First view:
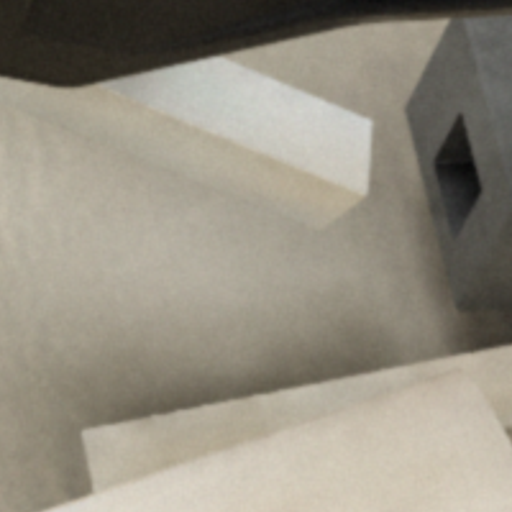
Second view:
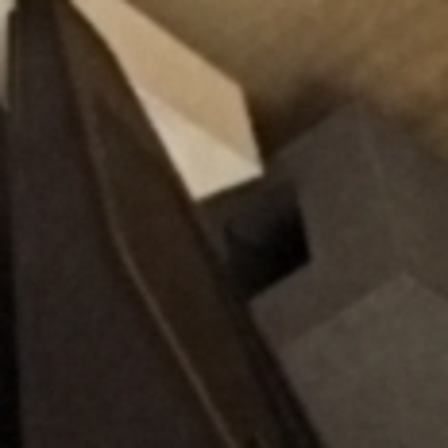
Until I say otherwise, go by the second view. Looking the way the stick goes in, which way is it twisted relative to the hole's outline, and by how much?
Clockwise, 5°
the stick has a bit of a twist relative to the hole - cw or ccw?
cw
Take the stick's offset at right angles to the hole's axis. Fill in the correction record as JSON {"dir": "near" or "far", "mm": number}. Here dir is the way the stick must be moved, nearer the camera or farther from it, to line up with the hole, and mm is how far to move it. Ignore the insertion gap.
{"dir": "near", "mm": 1.6}
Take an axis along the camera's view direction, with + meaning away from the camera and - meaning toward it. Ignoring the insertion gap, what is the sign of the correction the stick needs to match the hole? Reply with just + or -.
-
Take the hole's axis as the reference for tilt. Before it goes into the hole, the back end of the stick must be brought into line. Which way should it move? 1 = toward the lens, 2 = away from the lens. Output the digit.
2
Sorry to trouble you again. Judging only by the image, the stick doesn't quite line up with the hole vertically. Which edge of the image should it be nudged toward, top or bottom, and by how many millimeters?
Bottom, 5.3 mm
